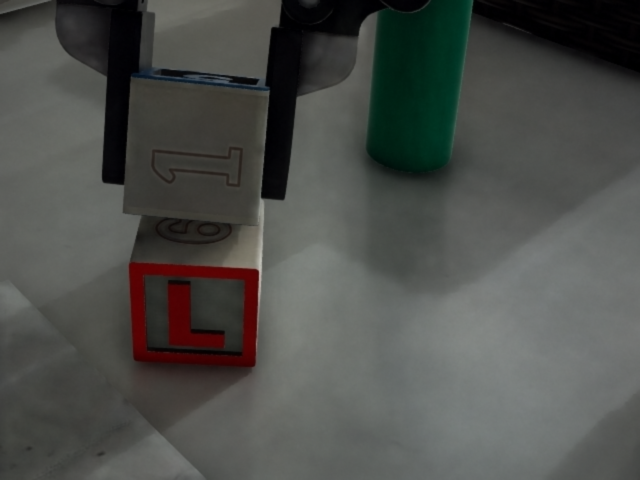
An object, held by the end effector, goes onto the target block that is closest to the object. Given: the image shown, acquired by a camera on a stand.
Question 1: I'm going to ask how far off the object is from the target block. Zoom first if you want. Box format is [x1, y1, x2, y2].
[40, 40, 340, 340]
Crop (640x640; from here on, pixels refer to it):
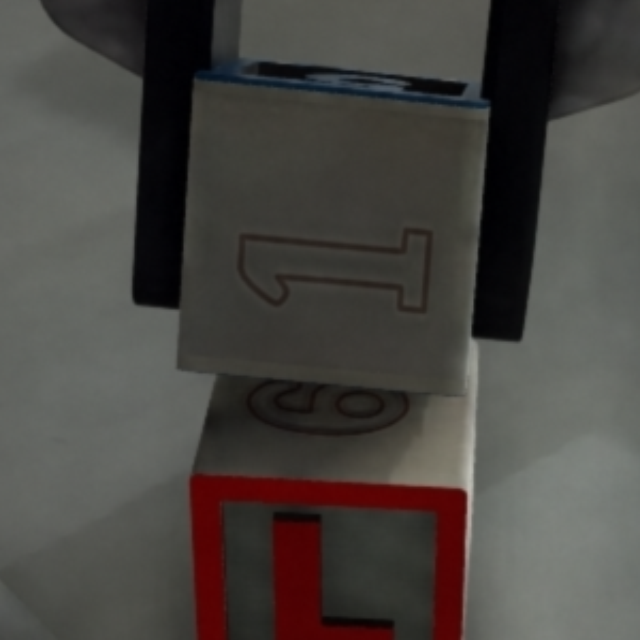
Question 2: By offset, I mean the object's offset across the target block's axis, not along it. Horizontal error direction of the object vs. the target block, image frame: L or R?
L
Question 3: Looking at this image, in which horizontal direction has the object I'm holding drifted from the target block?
To the left.
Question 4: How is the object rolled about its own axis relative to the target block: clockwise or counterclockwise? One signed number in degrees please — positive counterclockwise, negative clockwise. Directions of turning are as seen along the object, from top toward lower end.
-0.8
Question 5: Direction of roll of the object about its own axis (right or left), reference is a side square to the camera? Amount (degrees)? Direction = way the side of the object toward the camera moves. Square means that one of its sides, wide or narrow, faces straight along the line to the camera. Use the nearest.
left, 4.3°
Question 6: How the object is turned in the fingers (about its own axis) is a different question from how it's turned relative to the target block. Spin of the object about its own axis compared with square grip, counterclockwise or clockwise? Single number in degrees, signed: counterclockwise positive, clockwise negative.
-0.3
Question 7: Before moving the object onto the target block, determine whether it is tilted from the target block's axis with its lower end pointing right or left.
left
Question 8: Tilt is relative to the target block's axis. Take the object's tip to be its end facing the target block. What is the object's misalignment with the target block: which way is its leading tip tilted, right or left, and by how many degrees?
Left, 4.4 degrees
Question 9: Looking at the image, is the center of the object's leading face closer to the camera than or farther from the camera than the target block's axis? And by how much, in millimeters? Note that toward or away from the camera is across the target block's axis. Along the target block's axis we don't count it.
closer, 3.3 mm
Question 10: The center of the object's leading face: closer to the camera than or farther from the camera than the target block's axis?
closer
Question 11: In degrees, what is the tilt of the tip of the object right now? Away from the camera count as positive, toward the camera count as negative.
-21.5°
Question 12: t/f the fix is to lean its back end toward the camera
true
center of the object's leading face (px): (333, 356)
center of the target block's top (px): (341, 402)
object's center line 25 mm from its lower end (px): (351, 123)
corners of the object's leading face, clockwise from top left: (215, 320), (473, 345), (464, 398), (173, 370)
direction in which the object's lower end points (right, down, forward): [-0.10, 0.97, 0.21]
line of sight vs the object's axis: 78.9°
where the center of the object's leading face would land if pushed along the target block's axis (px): (333, 418)
